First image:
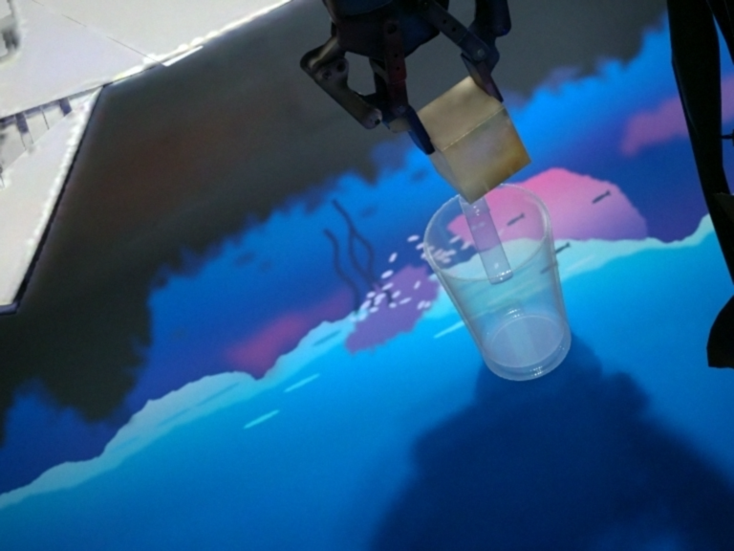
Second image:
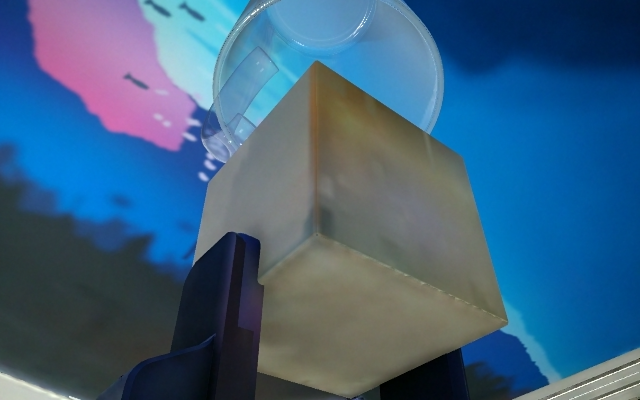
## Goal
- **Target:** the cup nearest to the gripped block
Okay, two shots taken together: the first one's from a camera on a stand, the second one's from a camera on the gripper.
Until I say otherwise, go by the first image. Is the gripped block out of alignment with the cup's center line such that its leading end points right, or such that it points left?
right

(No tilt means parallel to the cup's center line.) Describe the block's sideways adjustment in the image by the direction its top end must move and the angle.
Right, 6.3°

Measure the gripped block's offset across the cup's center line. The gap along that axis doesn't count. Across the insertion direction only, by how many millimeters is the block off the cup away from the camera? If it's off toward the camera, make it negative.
-7.5 mm

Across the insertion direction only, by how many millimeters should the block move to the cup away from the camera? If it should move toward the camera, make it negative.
+7.5 mm

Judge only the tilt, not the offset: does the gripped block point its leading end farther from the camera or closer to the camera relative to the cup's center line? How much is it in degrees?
closer, 5.4°

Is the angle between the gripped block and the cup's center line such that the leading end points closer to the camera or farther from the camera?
closer

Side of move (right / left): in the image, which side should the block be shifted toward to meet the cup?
Left

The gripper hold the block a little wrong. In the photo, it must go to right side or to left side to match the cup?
Left side
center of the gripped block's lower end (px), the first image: (483, 167)
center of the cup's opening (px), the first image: (485, 230)
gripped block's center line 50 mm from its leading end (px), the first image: (455, 112)
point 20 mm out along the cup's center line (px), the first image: (478, 211)
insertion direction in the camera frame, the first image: [0.29, 0.65, 0.71]
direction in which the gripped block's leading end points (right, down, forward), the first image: [0.40, 0.67, 0.62]
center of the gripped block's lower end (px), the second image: (332, 169)
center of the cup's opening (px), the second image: (328, 102)
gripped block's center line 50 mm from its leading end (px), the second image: (339, 336)
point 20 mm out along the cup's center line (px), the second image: (330, 129)
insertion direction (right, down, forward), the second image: [-0.02, -0.64, 0.77]
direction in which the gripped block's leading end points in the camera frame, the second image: [-0.01, -0.74, 0.67]
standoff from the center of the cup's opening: 64.4 mm
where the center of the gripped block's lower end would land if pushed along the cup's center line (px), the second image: (325, 67)
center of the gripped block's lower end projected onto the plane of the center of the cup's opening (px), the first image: (506, 231)
